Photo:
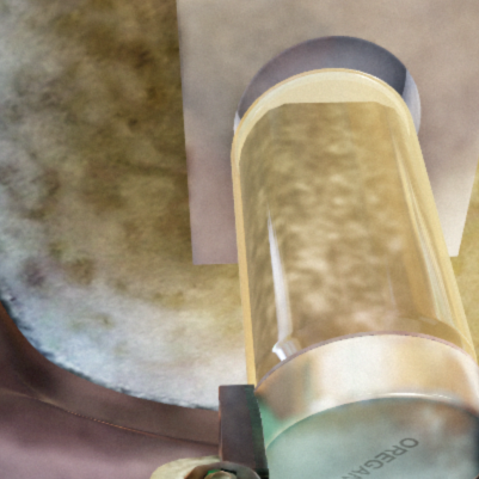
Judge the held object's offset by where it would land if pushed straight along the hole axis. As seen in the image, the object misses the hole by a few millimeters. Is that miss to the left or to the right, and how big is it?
To the left, 2 mm
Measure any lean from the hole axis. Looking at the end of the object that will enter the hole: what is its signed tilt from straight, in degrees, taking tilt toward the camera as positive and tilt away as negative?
9°
